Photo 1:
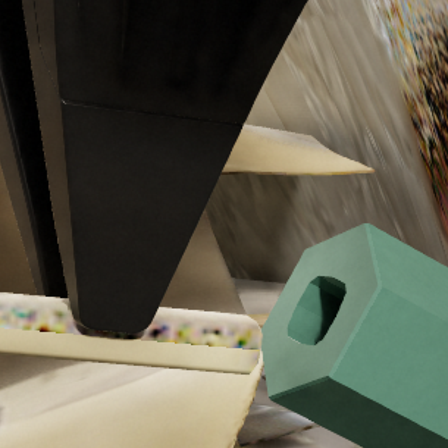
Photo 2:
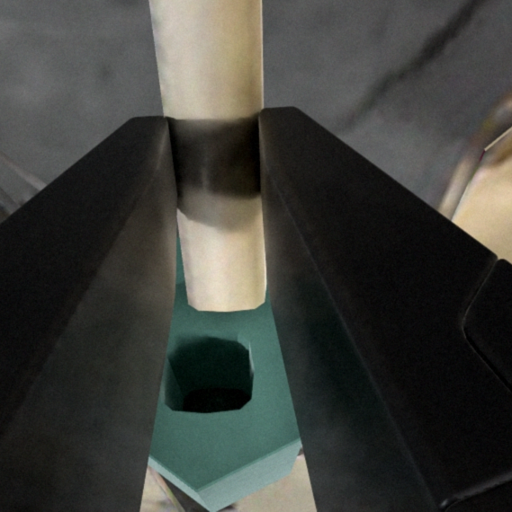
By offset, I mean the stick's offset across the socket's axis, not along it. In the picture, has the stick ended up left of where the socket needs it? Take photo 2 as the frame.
No
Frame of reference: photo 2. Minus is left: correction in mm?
-4.5 mm
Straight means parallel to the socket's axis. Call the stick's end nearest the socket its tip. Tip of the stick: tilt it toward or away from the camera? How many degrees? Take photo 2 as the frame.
Away, 20°
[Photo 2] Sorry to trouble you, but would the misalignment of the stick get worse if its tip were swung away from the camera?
No
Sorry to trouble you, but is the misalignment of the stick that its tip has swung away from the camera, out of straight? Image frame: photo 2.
No
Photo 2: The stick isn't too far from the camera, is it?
Yes, it is.
